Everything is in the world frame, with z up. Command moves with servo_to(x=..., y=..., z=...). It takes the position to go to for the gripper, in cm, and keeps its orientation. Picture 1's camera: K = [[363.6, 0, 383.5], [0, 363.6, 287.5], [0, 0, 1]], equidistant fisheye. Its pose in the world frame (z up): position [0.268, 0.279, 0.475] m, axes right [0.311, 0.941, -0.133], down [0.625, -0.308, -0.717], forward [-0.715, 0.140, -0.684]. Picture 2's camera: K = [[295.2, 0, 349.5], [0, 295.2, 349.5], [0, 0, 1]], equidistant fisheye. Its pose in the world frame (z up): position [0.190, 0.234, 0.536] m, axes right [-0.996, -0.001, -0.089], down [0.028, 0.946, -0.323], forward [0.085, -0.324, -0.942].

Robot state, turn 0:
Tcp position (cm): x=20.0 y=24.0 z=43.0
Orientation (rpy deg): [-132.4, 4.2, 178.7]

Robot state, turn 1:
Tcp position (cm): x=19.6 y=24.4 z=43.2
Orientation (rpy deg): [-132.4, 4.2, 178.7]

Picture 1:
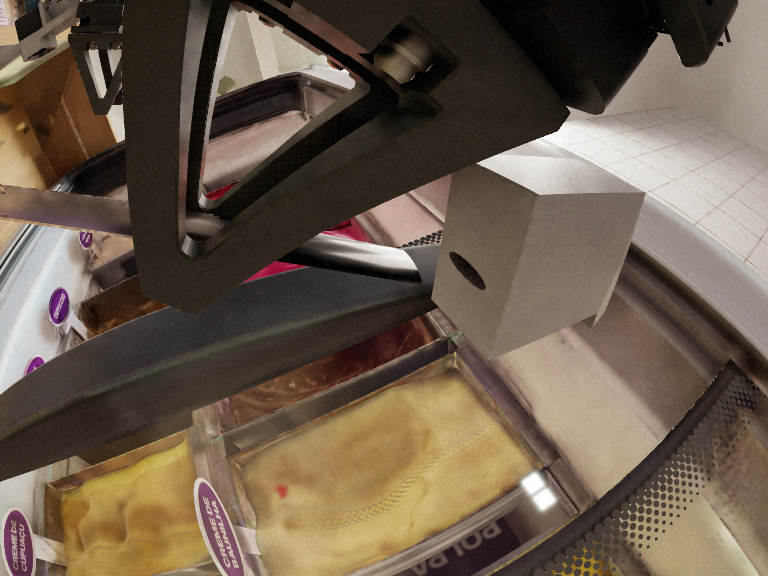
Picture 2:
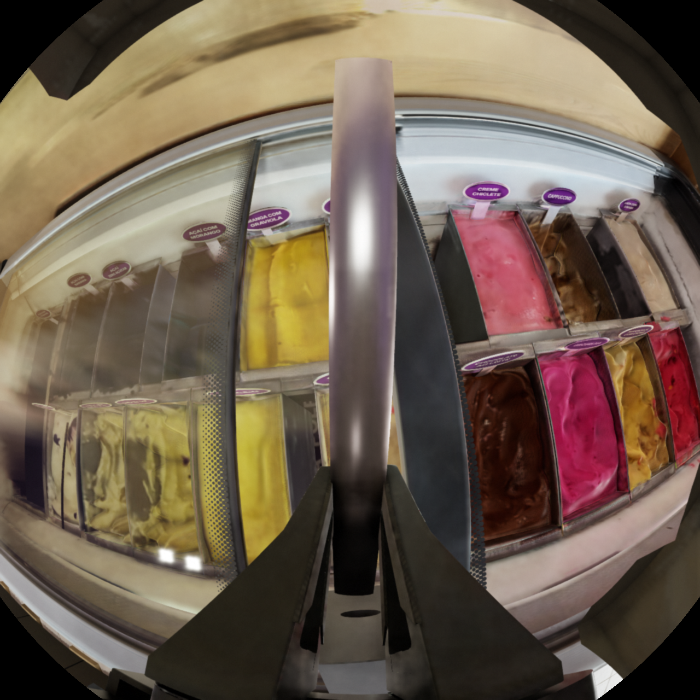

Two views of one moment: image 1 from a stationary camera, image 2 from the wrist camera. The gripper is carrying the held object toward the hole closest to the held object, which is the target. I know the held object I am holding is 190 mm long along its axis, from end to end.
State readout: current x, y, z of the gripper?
x=19.6 y=24.4 z=43.2
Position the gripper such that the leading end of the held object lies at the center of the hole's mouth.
servo_to(x=19.4, y=26.2, z=42.2)
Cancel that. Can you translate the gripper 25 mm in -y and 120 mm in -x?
servo_to(x=7.6, y=21.9, z=43.2)
